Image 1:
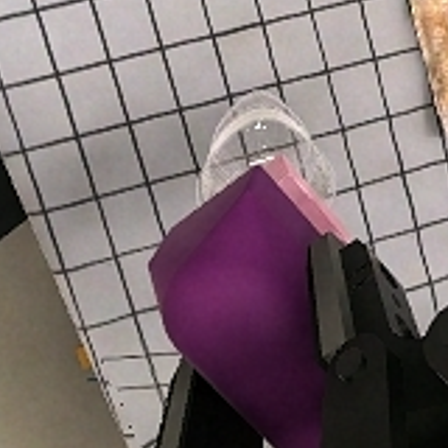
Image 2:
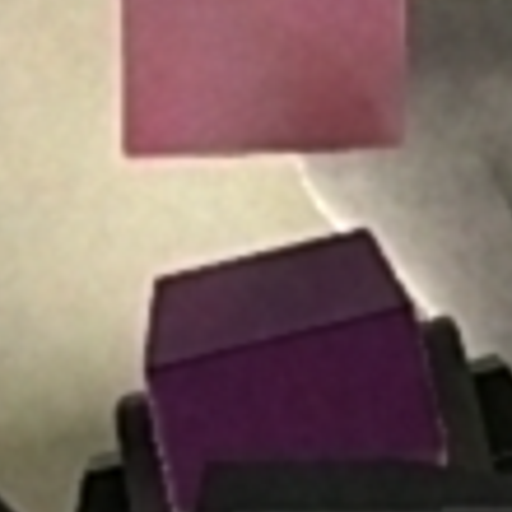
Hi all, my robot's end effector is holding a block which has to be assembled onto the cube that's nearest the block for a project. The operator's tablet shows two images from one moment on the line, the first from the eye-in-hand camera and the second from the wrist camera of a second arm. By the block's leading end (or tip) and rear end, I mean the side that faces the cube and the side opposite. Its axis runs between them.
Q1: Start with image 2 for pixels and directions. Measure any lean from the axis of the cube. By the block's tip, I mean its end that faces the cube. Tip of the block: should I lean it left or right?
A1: Right.
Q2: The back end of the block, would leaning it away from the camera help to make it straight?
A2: Yes
